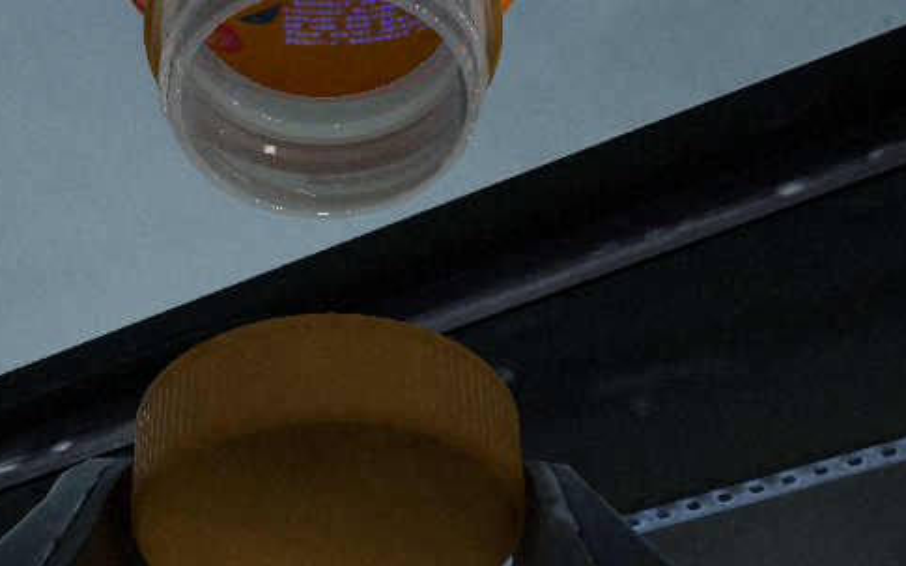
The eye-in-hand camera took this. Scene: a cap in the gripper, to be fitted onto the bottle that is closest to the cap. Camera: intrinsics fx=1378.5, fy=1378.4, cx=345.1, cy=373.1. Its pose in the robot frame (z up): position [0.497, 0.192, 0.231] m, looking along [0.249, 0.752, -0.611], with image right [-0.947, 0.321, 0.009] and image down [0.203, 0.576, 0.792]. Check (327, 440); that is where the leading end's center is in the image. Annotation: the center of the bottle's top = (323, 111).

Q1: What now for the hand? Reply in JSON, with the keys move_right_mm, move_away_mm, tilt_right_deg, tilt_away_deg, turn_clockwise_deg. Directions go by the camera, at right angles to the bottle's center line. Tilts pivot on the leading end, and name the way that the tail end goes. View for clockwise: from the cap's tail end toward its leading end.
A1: {"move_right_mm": -0.4, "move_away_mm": -18.7, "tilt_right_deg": -1, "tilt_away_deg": 2, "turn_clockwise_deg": 0}

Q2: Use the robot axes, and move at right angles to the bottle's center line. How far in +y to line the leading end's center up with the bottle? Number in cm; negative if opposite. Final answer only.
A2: -1.77

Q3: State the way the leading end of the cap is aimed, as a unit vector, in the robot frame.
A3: [0.02, 0.03, -1.00]

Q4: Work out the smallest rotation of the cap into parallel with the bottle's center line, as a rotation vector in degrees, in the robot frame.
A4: [-2, 1, 0]

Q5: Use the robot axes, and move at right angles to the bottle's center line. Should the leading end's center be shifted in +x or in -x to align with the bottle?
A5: -x
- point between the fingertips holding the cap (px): (328, 451)
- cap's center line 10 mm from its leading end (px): (328, 521)
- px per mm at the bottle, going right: 9.4
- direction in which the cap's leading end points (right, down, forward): [-0.02, -0.77, 0.64]
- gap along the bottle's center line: 2.97 cm
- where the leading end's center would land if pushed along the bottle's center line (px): (327, 232)
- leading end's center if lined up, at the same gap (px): (323, 326)
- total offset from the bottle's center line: 1.87 cm
